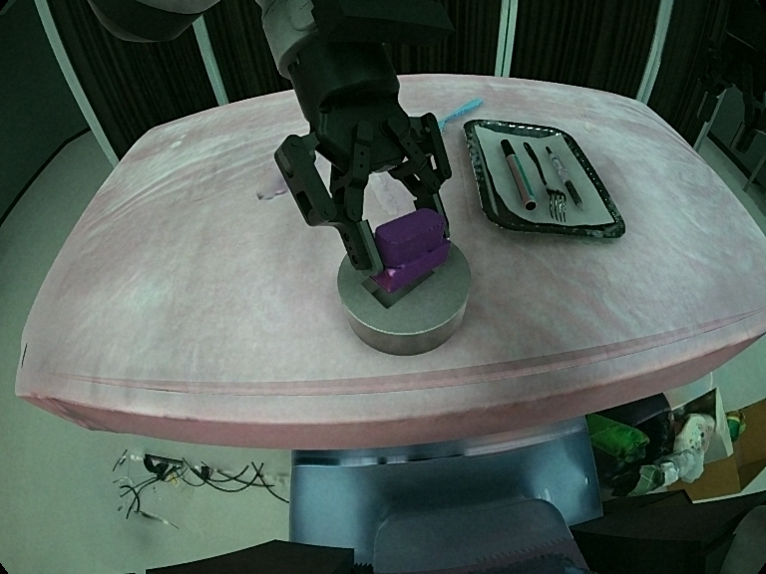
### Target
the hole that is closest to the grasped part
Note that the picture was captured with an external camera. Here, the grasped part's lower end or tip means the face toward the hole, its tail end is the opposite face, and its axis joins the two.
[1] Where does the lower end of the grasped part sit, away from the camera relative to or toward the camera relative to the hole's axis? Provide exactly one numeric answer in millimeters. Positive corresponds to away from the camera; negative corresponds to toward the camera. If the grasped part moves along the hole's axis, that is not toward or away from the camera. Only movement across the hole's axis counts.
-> -1

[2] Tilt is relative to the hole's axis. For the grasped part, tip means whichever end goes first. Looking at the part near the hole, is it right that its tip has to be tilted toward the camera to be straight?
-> No

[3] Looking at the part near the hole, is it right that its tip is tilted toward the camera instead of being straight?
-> Yes

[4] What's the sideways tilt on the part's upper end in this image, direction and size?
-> Right, 7°

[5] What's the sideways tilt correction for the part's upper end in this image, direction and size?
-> Left, 7°

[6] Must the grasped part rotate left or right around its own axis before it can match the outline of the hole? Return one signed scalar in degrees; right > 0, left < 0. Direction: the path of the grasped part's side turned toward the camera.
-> -1

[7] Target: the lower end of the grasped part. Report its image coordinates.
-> [406, 265]

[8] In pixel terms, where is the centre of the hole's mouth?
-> [404, 273]

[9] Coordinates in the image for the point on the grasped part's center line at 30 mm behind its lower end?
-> [411, 233]

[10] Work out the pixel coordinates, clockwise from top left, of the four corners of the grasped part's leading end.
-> [362, 270], [419, 242], [447, 260], [390, 294]

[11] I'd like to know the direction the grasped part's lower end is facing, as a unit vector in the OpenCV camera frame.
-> [-0.07, 0.72, 0.69]

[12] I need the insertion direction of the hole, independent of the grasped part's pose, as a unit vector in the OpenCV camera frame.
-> [0.07, 0.57, 0.82]

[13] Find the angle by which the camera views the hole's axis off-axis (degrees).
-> 37°

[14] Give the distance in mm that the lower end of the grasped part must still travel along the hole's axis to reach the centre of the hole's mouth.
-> 12 mm

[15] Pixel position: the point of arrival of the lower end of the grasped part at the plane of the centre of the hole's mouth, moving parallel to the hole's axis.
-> [406, 274]

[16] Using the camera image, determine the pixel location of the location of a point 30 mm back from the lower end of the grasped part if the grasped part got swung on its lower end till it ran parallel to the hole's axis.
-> [406, 238]
